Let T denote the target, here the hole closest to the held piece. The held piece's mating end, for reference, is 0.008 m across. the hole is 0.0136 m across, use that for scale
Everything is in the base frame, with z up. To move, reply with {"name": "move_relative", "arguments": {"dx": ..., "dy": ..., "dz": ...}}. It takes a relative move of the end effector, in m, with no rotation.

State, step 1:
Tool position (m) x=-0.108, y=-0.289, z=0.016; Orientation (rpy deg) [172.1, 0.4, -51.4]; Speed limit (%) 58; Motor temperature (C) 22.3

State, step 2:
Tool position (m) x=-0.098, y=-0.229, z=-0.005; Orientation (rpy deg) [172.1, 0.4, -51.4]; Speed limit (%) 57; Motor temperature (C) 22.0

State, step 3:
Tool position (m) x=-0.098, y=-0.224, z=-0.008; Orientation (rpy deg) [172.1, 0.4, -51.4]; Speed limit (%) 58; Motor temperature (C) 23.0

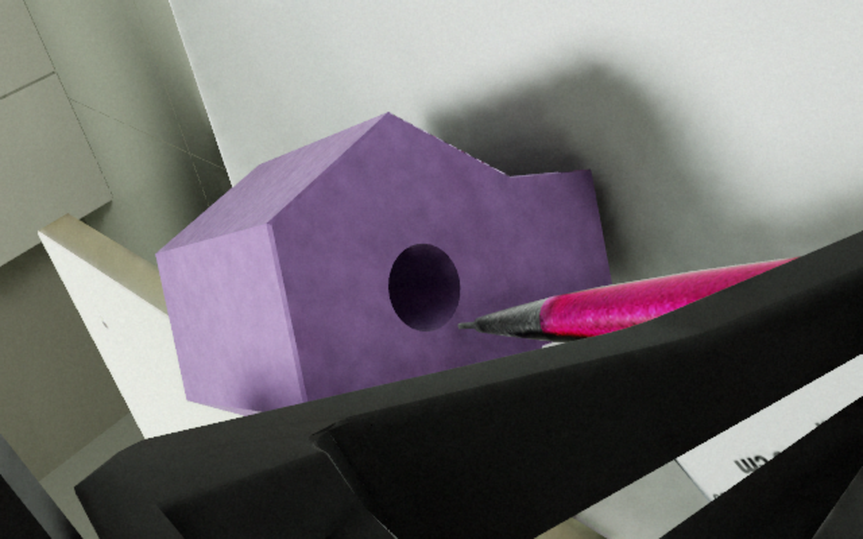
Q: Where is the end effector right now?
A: x=-0.098, y=-0.224, z=-0.008
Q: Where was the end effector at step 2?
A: x=-0.098, y=-0.229, z=-0.005
